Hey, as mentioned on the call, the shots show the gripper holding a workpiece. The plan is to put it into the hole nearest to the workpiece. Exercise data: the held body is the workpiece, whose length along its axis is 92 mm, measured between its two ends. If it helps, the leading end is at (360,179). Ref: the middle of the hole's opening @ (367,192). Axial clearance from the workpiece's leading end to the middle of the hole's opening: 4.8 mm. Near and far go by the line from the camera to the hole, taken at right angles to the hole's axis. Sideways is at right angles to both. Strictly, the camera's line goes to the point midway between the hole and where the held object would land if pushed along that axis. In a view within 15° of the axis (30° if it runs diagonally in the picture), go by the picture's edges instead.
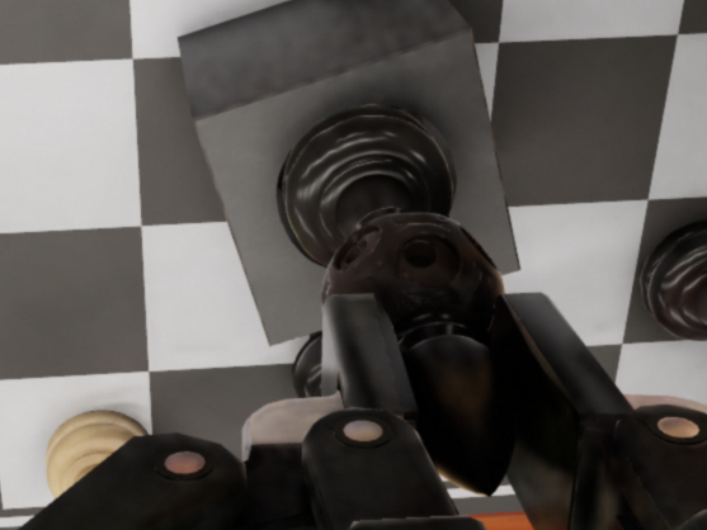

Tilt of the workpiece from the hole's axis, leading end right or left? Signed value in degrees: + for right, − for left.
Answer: 1

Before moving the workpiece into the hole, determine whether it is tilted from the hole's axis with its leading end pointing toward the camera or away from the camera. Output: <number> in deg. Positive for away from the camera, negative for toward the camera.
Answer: 1

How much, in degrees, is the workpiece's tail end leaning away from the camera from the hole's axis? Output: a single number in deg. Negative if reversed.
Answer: -1

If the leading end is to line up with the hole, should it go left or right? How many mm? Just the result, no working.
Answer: Right, 0.2 mm

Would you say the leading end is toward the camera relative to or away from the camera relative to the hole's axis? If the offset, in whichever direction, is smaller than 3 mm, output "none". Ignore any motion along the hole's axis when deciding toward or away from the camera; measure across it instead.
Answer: Toward

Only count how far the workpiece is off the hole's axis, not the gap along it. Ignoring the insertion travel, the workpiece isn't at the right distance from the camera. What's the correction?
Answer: Move it farther from the camera.
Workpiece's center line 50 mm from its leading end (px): (413,319)
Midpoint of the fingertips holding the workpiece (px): (432,357)
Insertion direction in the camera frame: [-0.07, -0.51, 0.86]
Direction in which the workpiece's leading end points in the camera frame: [-0.04, -0.50, 0.87]
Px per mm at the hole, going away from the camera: 4.8
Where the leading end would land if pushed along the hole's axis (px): (355,168)
